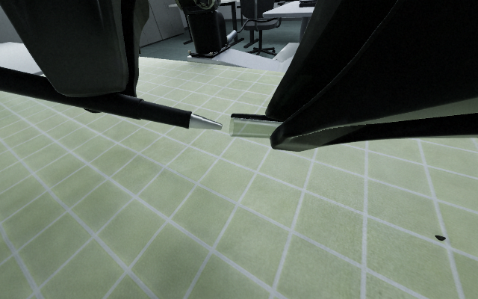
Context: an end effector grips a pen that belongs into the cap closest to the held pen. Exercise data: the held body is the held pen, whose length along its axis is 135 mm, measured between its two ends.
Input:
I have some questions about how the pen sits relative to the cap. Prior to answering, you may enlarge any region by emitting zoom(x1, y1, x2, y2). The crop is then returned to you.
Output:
zoom(150, 60, 250, 160)
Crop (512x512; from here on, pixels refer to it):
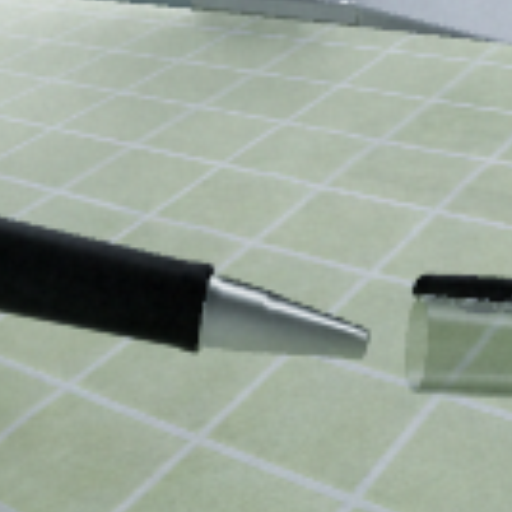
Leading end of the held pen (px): (366, 344)
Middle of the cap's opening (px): (416, 344)
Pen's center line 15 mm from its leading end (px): (210, 310)
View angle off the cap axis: 76.9°
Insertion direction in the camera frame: [0.96, 0.03, 0.28]
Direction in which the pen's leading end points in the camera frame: [0.95, 0.18, 0.24]
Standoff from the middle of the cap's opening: 4.9 mm
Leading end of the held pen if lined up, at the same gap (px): (367, 341)
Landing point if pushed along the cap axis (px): (415, 348)
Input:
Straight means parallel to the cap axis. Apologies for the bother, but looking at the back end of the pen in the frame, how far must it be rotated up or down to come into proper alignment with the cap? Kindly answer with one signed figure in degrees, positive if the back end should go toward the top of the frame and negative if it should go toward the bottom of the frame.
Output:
-8.2°
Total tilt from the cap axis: 8.8°
